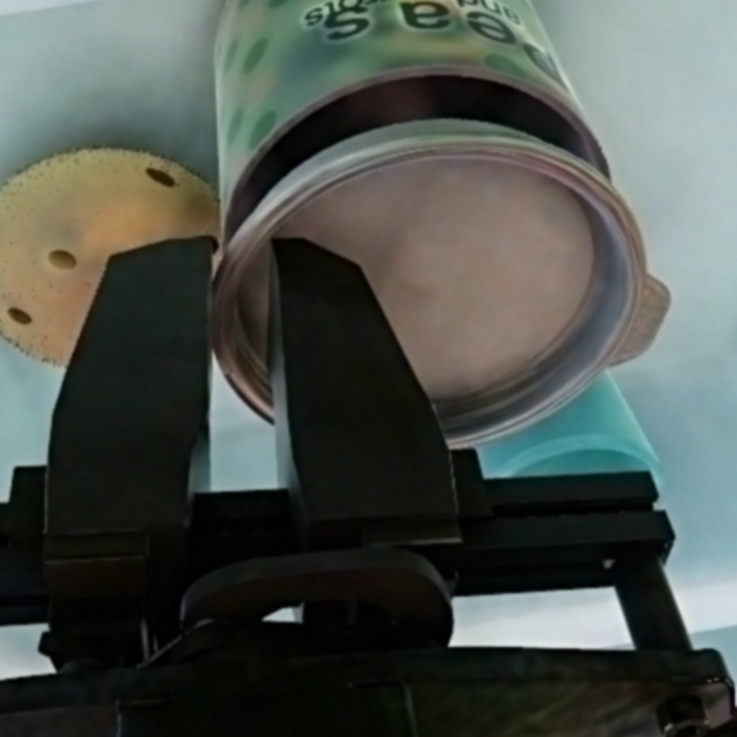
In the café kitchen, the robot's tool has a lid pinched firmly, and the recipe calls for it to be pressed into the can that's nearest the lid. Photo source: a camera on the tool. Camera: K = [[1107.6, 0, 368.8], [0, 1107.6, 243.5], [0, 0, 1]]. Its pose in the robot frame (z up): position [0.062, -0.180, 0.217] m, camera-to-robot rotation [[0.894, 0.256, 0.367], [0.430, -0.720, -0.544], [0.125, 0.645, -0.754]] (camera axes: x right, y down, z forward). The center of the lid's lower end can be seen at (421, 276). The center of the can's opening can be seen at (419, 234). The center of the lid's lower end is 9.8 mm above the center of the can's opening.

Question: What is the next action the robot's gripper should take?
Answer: Move the lid 1.3 mm right. Then push it straight in.
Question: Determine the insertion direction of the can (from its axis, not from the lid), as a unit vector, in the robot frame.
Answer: [0.00, 0.00, -1.00]
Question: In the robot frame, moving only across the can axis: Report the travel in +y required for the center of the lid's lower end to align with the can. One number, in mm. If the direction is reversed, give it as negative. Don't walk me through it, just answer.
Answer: +0.6
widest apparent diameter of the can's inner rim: 373 px
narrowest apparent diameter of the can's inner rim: 281 px
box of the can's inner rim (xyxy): [234, 75, 603, 363]
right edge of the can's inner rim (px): (602, 190)
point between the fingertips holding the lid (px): (241, 303)
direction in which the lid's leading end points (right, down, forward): [-0.12, -0.65, 0.75]
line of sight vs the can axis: 41 degrees
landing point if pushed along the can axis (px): (411, 235)
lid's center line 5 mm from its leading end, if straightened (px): (427, 298)
